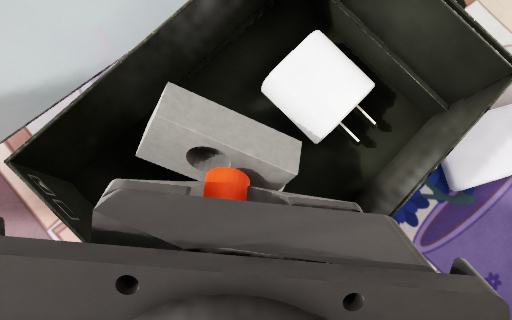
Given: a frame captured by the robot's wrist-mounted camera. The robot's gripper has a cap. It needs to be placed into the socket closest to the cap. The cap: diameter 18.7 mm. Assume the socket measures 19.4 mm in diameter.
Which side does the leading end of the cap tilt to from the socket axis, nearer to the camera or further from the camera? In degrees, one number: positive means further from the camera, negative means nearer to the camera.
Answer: 0.7
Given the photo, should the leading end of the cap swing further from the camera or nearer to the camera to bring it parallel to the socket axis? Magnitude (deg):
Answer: 0.7 deg nearer
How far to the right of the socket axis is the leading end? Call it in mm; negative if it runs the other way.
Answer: 9.8
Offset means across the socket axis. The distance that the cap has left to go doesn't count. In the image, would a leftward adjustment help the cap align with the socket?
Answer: Yes
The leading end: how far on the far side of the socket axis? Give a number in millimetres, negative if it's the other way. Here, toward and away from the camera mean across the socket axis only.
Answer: 2.0
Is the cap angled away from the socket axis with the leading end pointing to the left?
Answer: Yes
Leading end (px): (227, 179)
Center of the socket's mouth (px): (208, 160)
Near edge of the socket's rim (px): (211, 147)
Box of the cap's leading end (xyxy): [205, 167, 249, 191]
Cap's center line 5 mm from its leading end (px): (226, 190)
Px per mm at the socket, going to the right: 2.4
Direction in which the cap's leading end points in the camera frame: [0.10, -0.81, 0.57]
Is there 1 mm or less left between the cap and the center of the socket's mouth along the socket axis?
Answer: No
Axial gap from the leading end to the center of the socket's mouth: 5.7 mm
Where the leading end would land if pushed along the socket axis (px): (230, 168)
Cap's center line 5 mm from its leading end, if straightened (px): (225, 190)
